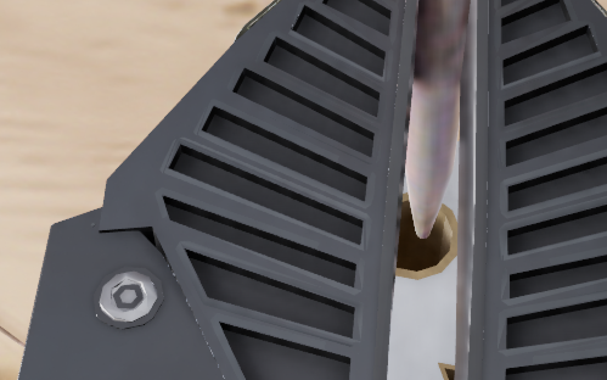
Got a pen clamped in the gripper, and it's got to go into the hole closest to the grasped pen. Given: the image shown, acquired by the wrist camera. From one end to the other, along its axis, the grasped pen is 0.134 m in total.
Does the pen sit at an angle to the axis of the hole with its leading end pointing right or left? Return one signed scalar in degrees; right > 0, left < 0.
+1
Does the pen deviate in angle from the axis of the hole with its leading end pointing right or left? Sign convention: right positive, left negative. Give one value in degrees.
+1
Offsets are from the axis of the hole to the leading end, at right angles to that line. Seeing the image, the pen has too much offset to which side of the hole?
The right
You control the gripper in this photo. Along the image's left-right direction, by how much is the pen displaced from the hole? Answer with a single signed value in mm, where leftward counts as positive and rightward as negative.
-1.3 mm
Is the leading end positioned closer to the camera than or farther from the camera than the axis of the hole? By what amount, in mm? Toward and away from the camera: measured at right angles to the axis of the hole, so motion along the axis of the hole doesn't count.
1.1 mm closer
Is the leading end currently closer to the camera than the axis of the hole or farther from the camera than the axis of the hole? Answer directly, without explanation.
Closer
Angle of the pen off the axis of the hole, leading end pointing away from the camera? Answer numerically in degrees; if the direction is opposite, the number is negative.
0
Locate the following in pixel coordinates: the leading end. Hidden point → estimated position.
[422, 232]
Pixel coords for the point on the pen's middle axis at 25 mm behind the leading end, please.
[430, 151]
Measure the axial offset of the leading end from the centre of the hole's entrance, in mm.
3.5
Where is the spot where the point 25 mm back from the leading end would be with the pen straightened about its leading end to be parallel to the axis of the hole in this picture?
[432, 151]
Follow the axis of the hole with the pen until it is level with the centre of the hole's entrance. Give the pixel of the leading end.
[421, 242]
